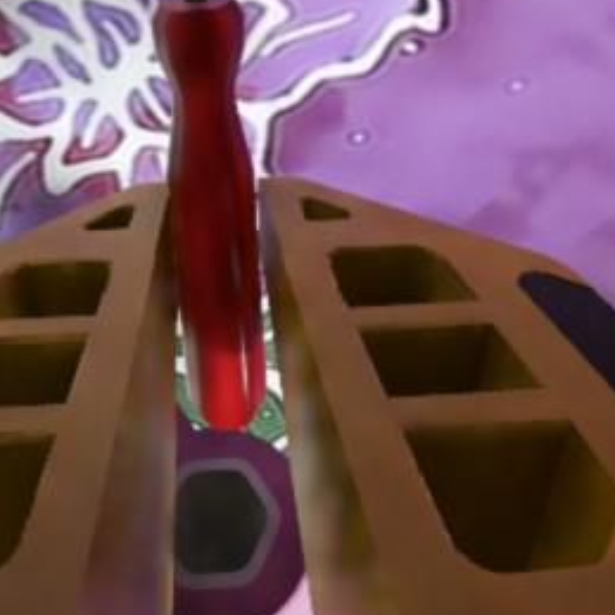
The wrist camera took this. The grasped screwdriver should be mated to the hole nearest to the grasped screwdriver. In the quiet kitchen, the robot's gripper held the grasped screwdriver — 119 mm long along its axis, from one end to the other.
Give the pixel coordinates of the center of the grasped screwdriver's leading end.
(229, 409)
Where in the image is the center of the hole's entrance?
(215, 518)
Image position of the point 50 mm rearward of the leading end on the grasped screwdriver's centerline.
(200, 63)
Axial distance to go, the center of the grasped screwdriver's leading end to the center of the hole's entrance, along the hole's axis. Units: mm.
18.3 mm
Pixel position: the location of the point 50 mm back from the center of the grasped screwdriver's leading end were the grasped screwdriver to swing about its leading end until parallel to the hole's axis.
(195, 80)
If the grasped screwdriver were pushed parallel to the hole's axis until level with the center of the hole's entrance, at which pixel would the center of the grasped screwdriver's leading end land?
(238, 504)
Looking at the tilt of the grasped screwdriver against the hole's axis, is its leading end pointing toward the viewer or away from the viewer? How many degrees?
toward, 5.4°
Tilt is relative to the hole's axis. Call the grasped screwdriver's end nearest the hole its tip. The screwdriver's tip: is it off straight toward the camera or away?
Toward, by 5.4°.
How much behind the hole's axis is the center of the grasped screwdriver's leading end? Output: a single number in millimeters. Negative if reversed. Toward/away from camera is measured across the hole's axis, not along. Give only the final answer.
1.4
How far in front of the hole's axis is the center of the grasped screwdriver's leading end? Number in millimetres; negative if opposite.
-1.4
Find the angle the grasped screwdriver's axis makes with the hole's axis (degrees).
5.5°
